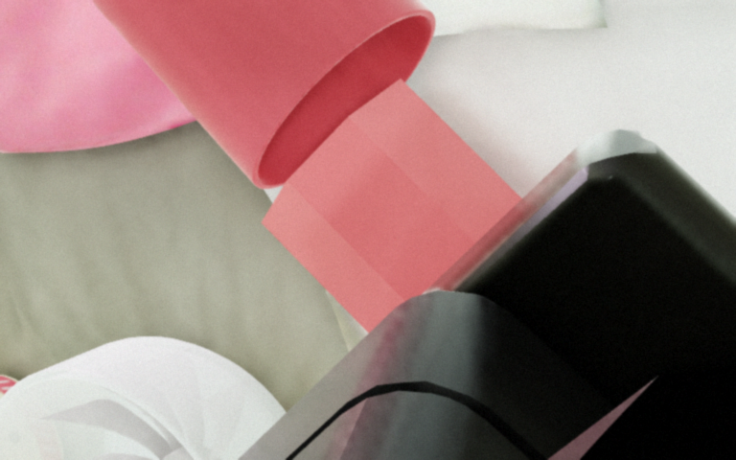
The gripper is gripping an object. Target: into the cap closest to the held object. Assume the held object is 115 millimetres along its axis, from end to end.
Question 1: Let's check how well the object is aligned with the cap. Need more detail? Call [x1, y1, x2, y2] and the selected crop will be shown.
[170, 0, 570, 400]
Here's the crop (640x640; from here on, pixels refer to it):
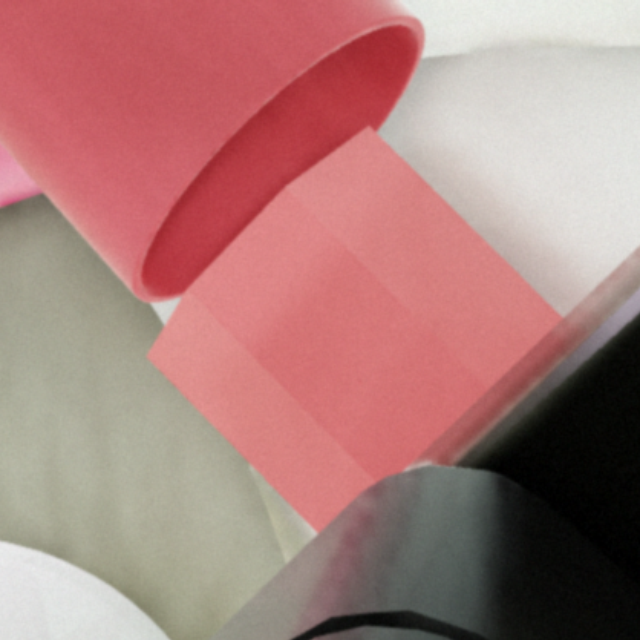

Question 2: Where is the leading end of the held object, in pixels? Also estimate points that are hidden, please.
(268, 245)

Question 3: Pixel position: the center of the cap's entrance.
(283, 167)

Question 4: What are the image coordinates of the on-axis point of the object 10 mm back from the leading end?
(349, 328)

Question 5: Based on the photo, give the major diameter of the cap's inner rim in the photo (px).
373 px

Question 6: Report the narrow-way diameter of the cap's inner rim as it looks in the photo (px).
102 px

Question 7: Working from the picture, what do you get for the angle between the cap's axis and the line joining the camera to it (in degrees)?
74°

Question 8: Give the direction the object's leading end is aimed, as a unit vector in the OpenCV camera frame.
[-0.70, -0.71, 0.08]

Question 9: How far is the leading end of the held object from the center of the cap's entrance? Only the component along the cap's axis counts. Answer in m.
0.0043 m

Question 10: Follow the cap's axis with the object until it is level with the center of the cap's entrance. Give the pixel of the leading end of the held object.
(235, 210)

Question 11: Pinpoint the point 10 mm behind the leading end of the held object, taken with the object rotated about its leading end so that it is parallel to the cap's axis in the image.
(346, 329)

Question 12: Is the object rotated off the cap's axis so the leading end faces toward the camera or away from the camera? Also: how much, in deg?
Toward, 4°
